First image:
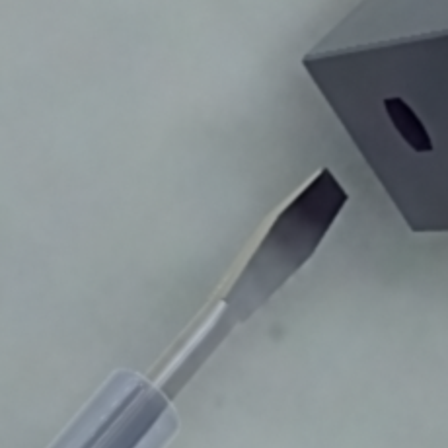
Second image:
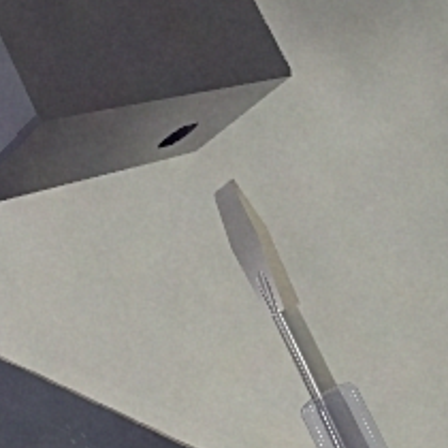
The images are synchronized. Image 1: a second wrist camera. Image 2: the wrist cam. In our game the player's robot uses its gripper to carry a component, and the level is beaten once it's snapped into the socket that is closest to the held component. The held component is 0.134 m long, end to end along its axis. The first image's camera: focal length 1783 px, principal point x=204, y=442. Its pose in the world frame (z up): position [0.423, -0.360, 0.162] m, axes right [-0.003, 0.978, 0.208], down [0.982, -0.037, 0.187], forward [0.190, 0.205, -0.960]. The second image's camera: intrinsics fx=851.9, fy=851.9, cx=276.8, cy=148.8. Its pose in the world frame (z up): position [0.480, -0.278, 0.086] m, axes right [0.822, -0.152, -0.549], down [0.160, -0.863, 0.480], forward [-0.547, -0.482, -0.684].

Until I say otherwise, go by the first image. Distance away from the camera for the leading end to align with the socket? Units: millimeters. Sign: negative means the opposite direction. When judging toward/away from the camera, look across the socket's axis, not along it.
-2.4
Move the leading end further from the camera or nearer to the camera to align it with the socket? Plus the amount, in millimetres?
nearer, 2.4 mm
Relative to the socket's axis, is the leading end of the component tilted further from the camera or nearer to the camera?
further
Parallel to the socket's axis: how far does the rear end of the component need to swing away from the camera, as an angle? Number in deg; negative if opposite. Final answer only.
+2.2
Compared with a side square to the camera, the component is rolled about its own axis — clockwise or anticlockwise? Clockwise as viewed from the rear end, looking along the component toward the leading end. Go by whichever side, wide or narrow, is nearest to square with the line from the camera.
clockwise
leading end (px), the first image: x=335, y=182
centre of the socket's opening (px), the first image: x=408, y=124
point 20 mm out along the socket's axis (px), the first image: x=233, y=297
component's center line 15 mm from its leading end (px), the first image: x=216, y=320
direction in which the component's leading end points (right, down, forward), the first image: [0.60, -0.72, 0.35]
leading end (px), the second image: x=223, y=186
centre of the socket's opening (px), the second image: x=177, y=135
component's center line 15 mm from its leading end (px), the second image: x=289, y=320
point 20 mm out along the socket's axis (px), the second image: x=266, y=315
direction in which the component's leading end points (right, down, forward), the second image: [-0.44, -0.86, 0.26]
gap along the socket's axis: 6.5 mm
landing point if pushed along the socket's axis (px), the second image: x=195, y=131
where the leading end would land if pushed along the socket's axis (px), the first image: x=389, y=128
